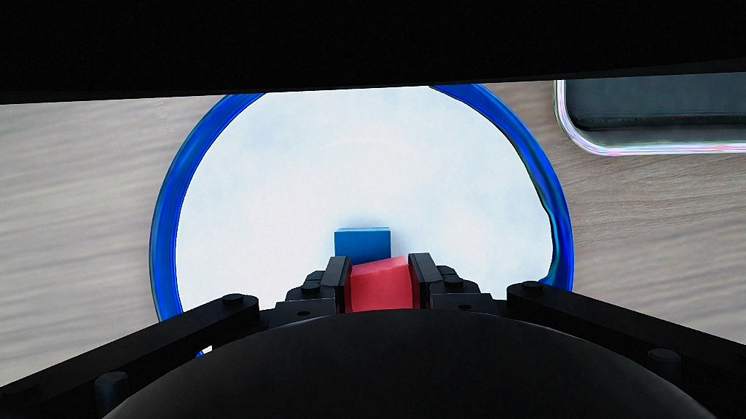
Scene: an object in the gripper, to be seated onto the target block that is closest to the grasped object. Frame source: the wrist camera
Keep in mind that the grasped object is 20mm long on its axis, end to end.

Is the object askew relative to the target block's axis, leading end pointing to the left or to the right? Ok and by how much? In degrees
Left, 0.1 degrees
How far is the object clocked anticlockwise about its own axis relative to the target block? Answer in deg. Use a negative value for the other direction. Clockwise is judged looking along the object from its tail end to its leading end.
+10.4
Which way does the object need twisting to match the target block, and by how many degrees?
Clockwise, 10.4°
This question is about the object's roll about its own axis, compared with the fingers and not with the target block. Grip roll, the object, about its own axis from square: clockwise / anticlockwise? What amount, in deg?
Anticlockwise, 9.3 degrees
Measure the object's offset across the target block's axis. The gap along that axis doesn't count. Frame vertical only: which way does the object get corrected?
Toward the top
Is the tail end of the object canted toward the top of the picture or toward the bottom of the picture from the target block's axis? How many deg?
Down, 1.1 degrees
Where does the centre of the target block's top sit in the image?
(362, 259)
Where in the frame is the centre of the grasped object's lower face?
(382, 287)
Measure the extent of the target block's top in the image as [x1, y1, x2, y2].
[333, 230, 392, 288]
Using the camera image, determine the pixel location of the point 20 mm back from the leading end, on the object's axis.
(382, 300)
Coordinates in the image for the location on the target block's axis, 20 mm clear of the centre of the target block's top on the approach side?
(360, 267)
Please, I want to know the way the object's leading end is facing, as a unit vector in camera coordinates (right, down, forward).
[0.01, -0.06, 1.00]
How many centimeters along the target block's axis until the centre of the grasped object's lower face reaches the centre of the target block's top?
Can't tell exactly when looking along the axis: probably 0 to 0.7 cm. A side view would settle it.
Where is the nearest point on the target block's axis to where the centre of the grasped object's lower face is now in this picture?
(362, 259)
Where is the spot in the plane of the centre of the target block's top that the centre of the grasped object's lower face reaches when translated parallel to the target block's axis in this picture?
(382, 287)
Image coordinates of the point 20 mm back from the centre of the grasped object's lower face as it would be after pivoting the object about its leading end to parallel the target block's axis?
(382, 299)
